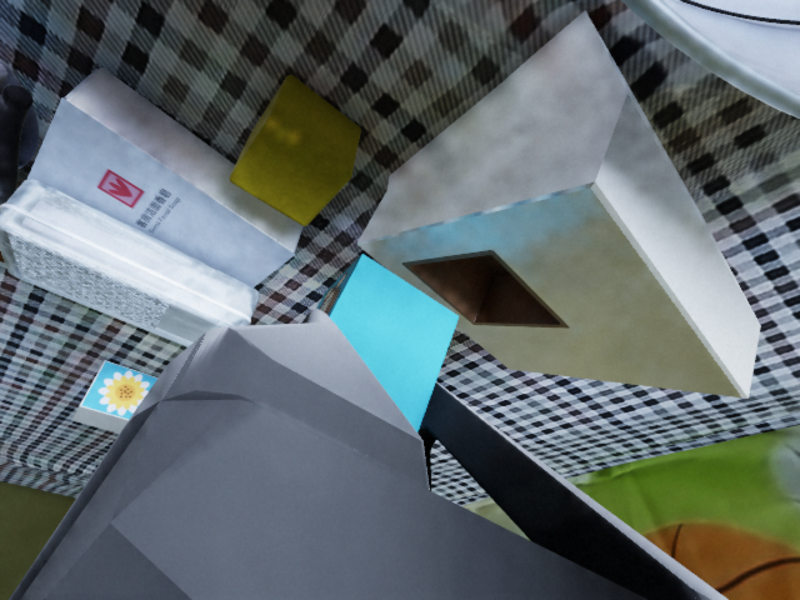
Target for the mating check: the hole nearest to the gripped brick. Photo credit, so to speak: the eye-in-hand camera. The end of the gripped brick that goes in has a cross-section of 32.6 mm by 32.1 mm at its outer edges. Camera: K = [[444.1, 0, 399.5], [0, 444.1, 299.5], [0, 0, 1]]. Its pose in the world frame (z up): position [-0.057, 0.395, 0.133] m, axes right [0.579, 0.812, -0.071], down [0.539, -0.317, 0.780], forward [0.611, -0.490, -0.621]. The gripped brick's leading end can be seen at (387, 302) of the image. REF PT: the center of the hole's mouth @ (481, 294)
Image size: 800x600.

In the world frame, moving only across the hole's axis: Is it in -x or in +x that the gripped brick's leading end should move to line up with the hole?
+x

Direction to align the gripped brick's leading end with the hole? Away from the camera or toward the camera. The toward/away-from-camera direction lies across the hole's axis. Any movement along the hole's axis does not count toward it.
away

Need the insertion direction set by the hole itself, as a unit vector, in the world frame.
[0.00, 0.44, -0.90]

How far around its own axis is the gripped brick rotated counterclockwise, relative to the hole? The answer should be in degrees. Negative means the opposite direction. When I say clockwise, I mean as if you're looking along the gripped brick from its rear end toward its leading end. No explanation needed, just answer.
+17

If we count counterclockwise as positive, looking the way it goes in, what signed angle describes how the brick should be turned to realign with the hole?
-17°

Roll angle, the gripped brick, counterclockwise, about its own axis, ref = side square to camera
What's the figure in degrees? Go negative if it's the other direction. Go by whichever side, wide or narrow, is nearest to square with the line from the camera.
-14

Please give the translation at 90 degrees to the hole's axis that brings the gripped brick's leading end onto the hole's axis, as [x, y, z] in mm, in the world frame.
[19.2, 13.9, 6.8]

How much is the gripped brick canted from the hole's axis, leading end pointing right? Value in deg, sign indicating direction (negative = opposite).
-2

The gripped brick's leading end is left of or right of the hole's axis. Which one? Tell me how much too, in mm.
left, 24.5 mm

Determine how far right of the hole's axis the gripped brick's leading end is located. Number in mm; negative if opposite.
-24.5

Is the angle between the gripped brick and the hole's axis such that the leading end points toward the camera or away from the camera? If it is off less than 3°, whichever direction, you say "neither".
away

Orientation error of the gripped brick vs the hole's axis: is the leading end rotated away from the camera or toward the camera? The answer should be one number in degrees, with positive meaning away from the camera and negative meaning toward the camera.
+9

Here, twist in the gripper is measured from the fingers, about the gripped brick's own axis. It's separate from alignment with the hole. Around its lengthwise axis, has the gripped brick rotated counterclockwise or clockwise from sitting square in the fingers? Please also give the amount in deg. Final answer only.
counterclockwise, 6°
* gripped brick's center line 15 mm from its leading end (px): (367, 345)
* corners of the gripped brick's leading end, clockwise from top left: (360, 251), (460, 315), (408, 342), (325, 292)
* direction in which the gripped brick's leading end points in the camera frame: [0.37, -0.80, 0.48]
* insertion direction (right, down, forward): [0.42, -0.84, 0.34]
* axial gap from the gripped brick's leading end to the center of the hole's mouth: 16.7 mm
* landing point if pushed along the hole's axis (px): (411, 257)
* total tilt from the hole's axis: 9°
